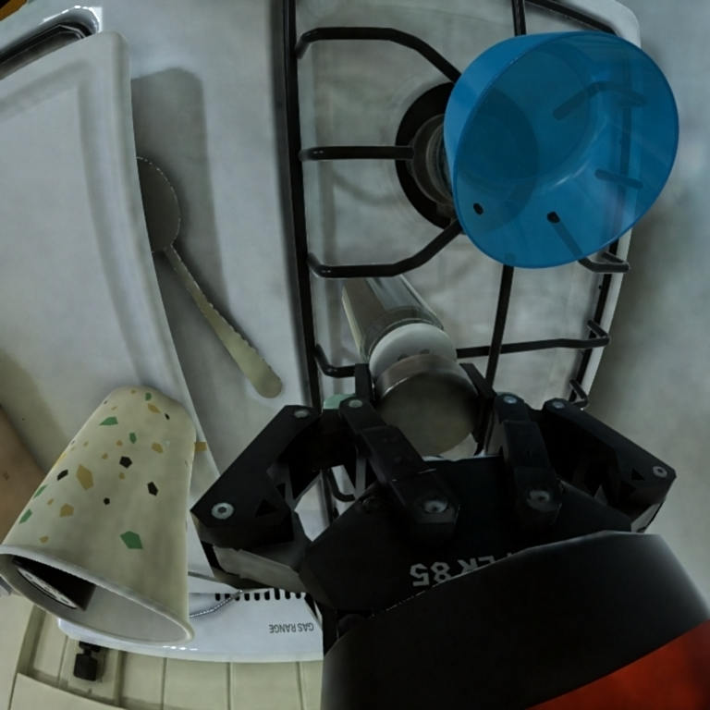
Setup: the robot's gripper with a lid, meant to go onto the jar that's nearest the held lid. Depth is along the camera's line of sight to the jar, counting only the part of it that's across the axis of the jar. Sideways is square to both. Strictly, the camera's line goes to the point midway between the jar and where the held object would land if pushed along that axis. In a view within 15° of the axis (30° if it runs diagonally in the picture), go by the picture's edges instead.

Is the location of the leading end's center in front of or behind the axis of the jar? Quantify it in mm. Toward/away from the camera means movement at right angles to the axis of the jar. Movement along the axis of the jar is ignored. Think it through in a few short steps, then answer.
Leading end at (421, 398), jar at (416, 369)
Gap along the axis ≈ 10.2 mm
Pushed straight on, it lands at (414, 385)
Its miss has a component of 13.5 px away from the viewer
Scale that way ≈ 1.78 px/mm
Offset = 13.5 / 1.78 = 7.6 mm
Answer: behind, 7.6 mm
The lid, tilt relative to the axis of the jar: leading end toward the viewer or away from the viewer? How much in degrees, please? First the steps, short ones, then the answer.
If it were straight, the lid would be seen about 42° from end-on
It's seen about 36° from end-on
Its tail end leans 42 - 36 = 6° toward the viewer, so its leading end points away from the viewer
Answer: away, 6°
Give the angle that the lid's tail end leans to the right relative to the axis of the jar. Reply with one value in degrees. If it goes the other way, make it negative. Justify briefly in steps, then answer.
Leading end at (421, 398)
10 mm back along its center line: (426, 412)
If it were straight, that would be at (428, 413)
The difference has a component of 1.8 px to the left
At about 2.49 px/mm, that's 1.8 / 2.49 = 0.7 mm
Its tail end leans asin(0.7 / 10) = 4° that way, so its leading end points to the right
Answer: -4
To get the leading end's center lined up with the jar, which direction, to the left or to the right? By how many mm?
right, 3.5 mm
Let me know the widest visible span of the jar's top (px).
90 px
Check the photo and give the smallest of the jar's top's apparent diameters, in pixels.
71 px
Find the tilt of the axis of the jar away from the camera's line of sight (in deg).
37°
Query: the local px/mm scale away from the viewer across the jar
1.8
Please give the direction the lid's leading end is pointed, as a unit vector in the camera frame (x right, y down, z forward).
[-0.03, -0.46, 0.89]
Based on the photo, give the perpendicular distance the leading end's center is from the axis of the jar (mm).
8.3 mm
